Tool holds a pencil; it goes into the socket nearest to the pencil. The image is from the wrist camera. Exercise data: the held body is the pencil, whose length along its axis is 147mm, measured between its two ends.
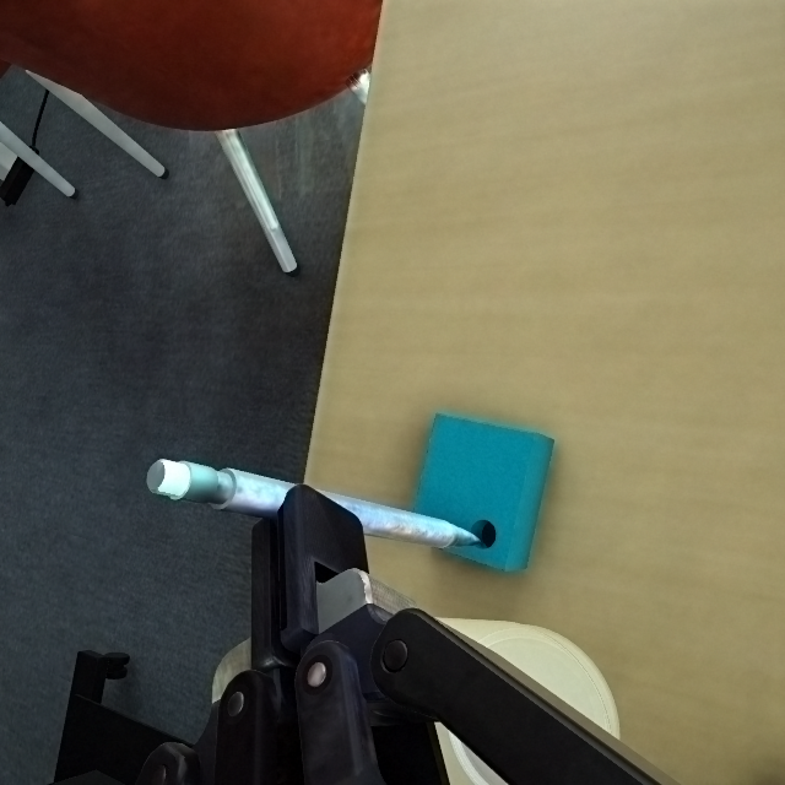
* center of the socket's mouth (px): (482, 534)
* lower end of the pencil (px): (480, 542)
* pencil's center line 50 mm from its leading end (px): (412, 526)
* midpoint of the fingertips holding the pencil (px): (306, 515)
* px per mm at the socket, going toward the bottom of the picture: 2.8
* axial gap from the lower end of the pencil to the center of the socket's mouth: 1.4 mm
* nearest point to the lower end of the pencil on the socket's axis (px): (481, 534)
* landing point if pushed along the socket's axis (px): (481, 542)

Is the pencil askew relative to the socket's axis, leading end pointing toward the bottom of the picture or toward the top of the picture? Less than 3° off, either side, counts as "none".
down

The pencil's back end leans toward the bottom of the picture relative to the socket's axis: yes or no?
no
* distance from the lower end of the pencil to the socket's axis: 2.8 mm
